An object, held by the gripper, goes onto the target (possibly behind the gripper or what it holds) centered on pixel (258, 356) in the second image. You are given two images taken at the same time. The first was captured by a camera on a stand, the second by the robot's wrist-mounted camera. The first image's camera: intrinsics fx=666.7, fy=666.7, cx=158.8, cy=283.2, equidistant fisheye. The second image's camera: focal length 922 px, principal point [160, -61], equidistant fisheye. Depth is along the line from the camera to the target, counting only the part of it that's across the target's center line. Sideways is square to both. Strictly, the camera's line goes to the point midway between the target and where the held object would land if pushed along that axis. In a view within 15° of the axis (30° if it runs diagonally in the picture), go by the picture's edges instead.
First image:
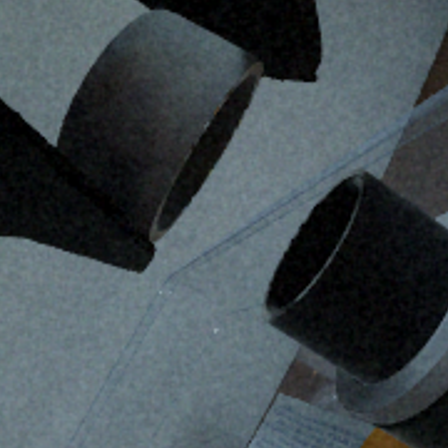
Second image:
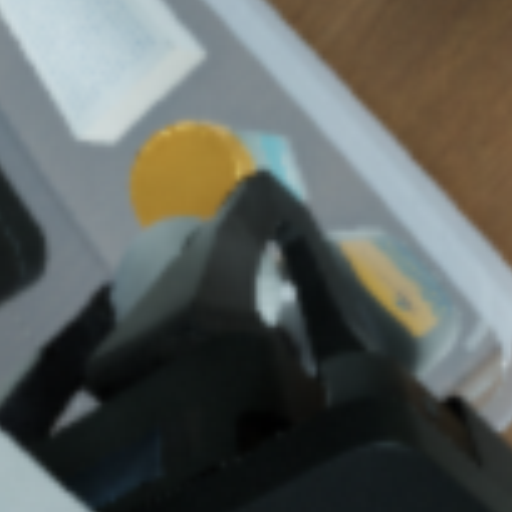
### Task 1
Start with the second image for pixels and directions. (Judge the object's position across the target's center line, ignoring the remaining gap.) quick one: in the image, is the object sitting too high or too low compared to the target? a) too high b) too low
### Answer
a

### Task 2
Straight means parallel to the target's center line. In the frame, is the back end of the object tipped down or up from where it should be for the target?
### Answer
up
